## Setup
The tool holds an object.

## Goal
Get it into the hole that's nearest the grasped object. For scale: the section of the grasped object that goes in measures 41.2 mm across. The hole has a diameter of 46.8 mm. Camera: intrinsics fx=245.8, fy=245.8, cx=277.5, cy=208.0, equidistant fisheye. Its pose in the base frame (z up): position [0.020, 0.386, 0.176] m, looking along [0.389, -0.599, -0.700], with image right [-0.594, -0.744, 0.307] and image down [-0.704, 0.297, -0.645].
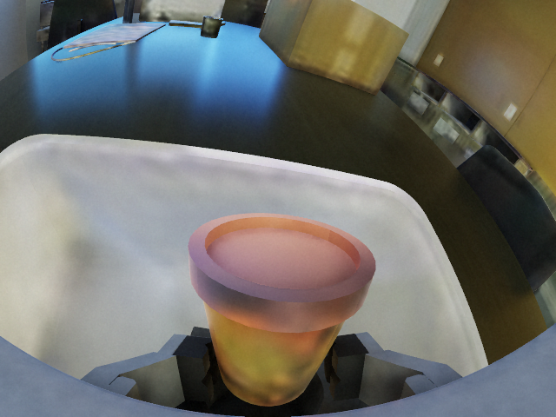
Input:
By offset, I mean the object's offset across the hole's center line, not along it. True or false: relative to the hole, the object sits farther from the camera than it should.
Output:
True
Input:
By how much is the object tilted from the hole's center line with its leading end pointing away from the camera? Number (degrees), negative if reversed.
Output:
7
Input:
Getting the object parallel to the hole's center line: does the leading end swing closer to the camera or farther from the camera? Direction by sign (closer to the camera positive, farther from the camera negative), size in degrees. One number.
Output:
7
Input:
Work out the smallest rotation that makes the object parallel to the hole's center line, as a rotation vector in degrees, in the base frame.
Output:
[6, 4, -2]
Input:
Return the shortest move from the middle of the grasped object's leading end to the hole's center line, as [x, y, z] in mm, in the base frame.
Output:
[-2.0, 2.8, 2.4]
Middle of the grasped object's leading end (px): (265, 368)
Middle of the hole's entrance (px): (263, 384)
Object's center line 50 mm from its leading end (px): (281, 258)
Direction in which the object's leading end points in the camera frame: [-0.11, 0.95, 0.29]
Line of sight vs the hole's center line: 39°
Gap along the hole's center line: 5 mm
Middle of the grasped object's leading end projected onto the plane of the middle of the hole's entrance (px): (264, 377)
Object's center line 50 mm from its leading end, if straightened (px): (285, 249)
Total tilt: 7°
